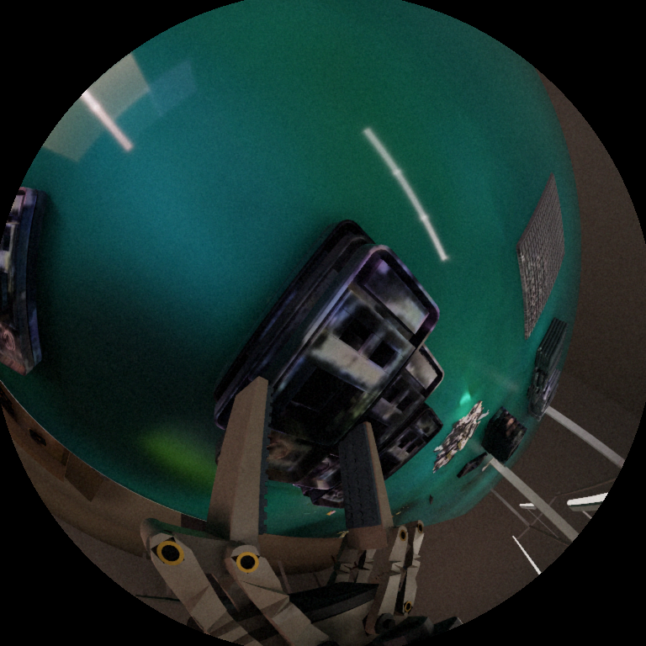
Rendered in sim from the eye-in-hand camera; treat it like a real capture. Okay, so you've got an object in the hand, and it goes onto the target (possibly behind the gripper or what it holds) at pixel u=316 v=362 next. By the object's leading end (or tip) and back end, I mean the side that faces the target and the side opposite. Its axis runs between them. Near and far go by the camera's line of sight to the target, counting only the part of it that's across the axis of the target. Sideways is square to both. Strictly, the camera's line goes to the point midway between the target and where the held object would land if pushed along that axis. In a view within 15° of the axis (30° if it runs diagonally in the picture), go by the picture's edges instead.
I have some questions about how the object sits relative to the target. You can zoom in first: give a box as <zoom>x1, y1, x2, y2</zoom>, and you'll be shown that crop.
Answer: <zoom>110, 190, 470, 550</zoom>
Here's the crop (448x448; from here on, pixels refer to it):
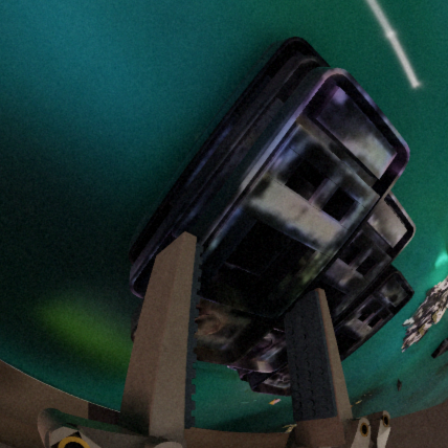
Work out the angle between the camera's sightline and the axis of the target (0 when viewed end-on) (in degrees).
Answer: 34.9
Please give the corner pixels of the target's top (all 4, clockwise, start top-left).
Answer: [309, 46], [383, 132], [220, 326], [122, 291]
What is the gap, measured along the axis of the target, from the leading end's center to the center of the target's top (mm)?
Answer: 12.3
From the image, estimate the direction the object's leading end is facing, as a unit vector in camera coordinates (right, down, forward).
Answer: [-0.34, -0.33, 0.88]
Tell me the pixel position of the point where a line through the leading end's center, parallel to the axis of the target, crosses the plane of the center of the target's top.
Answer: [252, 224]
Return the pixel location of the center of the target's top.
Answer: [256, 214]
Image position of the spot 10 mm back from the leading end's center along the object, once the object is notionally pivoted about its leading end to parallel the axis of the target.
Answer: [271, 255]
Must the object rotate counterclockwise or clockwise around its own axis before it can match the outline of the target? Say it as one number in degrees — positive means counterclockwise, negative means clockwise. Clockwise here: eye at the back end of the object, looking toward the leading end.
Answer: -1.8
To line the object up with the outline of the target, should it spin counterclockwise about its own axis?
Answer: No
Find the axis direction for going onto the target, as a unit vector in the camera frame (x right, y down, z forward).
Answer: [-0.34, -0.33, 0.88]
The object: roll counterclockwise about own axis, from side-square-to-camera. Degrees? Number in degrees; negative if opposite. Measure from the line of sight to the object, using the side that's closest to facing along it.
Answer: 25.6
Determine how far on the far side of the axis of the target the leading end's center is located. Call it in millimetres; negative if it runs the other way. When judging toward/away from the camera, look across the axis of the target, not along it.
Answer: 3.4
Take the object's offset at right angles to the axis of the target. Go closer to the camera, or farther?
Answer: Closer.
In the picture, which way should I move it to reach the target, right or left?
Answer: right
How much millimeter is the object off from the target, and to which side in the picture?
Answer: 4.0 mm to the left
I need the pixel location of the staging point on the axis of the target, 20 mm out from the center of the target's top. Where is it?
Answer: [274, 240]
